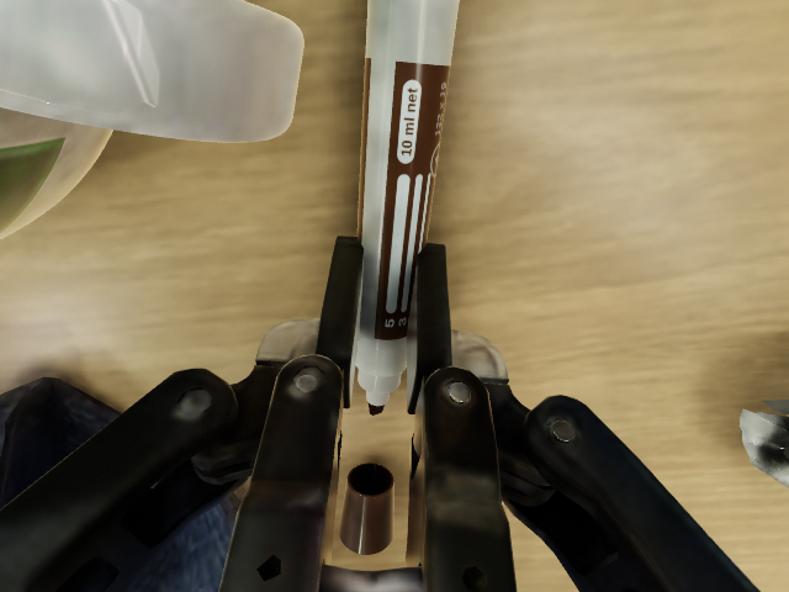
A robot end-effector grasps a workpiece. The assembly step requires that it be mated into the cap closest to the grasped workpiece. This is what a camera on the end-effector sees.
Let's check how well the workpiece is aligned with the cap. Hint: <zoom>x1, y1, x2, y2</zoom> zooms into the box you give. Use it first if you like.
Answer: <zoom>270, 310, 510, 550</zoom>
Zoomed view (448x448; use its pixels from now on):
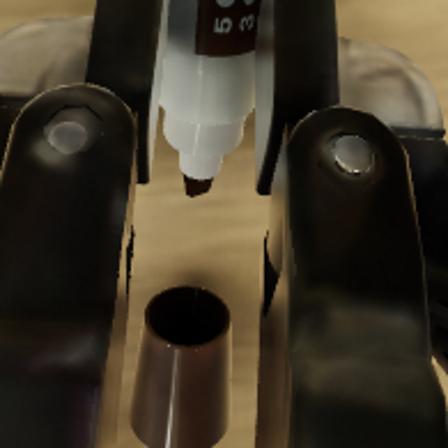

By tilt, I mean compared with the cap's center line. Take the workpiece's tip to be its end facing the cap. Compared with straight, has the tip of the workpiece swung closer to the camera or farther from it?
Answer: farther

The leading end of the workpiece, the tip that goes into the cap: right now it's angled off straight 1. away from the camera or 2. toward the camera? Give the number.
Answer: 1

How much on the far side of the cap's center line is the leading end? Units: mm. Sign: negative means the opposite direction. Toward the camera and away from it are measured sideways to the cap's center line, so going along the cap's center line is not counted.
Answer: -0.4
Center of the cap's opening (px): (187, 315)
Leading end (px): (199, 196)
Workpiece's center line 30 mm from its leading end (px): (213, 41)
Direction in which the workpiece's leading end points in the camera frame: [-0.09, 0.88, 0.46]
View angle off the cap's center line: 46.8°
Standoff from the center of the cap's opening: 25.6 mm
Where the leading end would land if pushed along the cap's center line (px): (189, 317)
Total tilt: 5.7°
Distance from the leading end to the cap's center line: 0.5 mm
